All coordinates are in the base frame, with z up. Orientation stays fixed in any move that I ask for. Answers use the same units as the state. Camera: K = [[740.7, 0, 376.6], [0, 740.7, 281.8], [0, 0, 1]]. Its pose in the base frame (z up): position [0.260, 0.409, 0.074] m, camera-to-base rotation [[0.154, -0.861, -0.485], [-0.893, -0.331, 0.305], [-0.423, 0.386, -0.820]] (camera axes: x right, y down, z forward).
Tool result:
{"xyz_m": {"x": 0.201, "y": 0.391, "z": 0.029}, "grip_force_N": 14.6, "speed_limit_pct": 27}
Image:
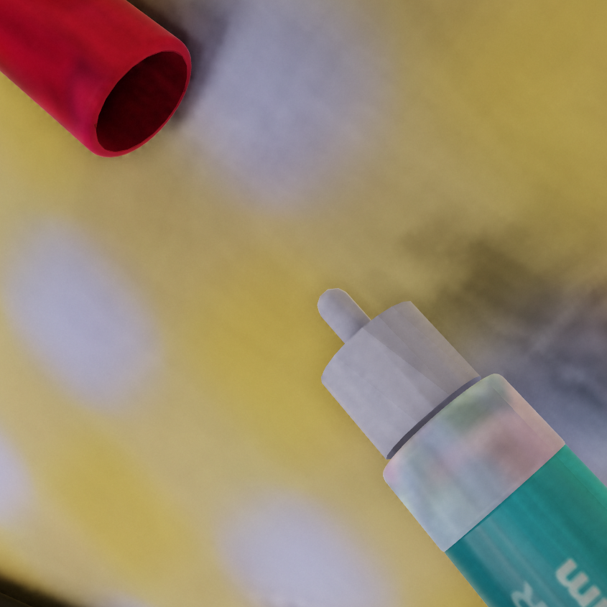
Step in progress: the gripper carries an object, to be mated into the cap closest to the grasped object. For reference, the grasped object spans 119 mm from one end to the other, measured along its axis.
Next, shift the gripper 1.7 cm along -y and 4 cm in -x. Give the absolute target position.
{"x": 0.161, "y": 0.374, "z": 0.029}

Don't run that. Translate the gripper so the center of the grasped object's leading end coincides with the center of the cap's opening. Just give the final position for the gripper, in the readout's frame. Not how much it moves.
{"x": 0.213, "y": 0.419, "z": 0.024}
